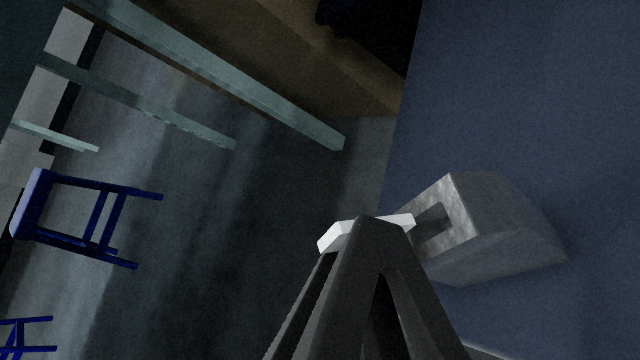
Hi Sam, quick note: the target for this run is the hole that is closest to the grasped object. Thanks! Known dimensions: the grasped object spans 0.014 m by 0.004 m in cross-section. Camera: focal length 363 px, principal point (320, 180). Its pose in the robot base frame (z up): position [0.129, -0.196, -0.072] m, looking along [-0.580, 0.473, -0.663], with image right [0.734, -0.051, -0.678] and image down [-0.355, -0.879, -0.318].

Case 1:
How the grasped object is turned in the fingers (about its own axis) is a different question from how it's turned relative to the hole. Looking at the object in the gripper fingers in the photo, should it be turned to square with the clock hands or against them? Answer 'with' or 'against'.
with
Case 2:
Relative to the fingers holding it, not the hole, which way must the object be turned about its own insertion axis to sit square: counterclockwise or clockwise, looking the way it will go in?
Clockwise
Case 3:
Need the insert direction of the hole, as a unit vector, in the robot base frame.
[0.37, 0.21, -0.90]
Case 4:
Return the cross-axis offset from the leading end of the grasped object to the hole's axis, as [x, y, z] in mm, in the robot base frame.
[1.7, -0.5, 0.6]
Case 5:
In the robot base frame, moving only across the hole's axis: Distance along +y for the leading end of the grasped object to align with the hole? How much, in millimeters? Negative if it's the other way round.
-0.5
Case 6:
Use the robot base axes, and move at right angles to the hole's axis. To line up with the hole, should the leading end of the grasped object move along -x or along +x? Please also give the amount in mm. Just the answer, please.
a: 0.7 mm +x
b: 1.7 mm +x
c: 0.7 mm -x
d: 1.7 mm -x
b
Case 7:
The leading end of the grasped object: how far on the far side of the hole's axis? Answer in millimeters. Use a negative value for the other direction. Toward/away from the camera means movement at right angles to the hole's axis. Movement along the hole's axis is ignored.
1.8
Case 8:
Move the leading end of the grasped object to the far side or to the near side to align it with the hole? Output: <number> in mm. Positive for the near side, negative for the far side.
1.8
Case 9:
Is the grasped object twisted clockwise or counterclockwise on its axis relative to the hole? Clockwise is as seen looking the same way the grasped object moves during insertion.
Counterclockwise
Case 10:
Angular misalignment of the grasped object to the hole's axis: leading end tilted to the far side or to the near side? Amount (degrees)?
Far side, 1°
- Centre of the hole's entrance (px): (427, 224)
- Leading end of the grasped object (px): (402, 227)
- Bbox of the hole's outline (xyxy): [405, 199, 452, 247]
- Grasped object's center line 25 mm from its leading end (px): (336, 237)
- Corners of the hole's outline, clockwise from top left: (405, 223), (441, 199), (452, 226), (414, 247)
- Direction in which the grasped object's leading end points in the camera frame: [0.87, -0.04, 0.50]
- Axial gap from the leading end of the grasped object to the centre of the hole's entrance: 9.1 mm
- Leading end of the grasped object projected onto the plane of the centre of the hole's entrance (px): (423, 225)
